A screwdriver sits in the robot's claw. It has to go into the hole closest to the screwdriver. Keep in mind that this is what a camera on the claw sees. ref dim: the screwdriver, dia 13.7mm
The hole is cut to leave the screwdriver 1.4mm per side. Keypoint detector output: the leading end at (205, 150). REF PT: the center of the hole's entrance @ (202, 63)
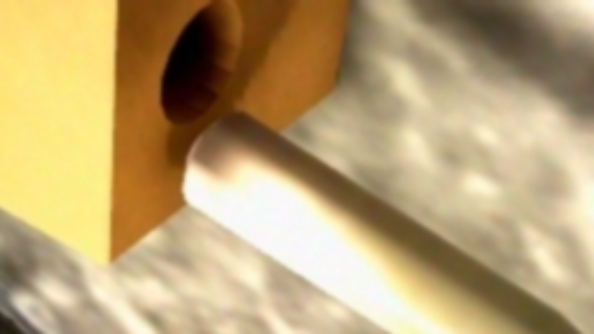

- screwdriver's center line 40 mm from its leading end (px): (463, 315)
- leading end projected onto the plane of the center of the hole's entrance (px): (186, 139)

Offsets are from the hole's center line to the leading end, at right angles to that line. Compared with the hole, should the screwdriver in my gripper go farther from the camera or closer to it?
It should go closer to the camera.

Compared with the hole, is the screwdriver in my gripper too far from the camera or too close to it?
It's too far from the camera.

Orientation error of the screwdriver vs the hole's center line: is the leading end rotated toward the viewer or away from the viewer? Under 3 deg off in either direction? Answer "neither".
neither

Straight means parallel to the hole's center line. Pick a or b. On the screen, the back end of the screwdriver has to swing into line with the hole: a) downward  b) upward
b

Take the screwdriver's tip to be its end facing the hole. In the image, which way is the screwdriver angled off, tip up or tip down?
Tip up
